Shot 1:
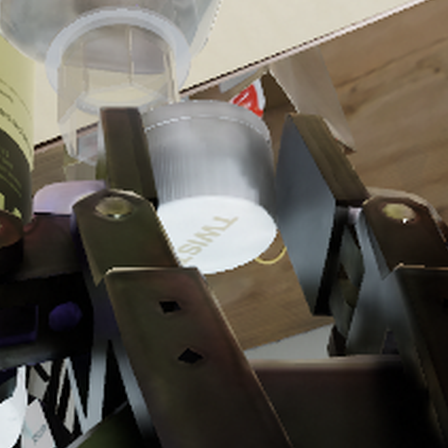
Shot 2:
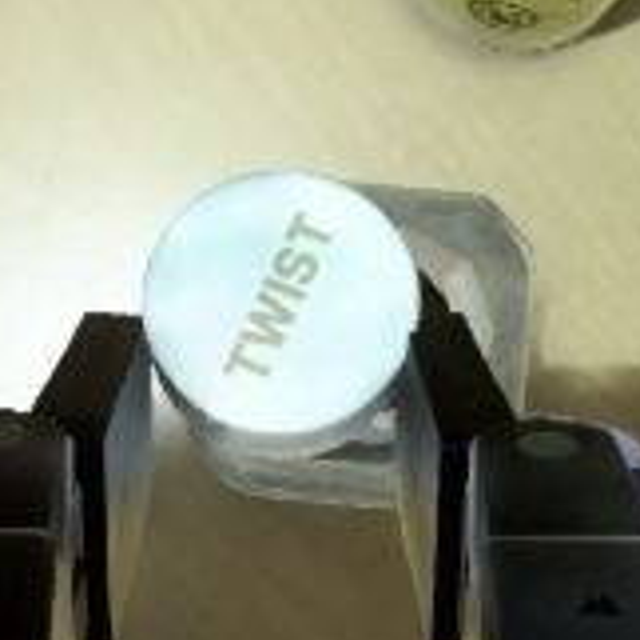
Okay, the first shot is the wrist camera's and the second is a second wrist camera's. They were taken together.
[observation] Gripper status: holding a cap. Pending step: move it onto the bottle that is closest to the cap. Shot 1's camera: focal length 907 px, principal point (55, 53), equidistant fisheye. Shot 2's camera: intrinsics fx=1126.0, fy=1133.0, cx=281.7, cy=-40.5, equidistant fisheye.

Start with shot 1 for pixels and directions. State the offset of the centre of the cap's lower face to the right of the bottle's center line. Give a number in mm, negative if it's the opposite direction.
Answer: 14.1

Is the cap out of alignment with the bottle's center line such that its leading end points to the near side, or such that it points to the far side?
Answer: near side

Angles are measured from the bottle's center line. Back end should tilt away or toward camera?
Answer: toward
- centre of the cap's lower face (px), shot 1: (192, 148)
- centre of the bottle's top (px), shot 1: (121, 129)
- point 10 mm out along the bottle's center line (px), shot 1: (123, 164)
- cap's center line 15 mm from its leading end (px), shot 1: (199, 210)
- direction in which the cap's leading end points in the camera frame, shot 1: [0.00, -0.73, 0.68]
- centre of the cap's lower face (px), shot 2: (282, 334)
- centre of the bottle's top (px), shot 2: (391, 328)
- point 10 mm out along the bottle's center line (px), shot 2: (399, 324)
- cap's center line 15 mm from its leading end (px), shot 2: (279, 311)
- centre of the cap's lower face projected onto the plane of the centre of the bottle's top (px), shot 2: (282, 336)
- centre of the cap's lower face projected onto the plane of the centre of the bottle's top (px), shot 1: (189, 128)

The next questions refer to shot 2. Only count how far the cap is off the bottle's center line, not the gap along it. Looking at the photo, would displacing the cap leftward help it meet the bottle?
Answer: No
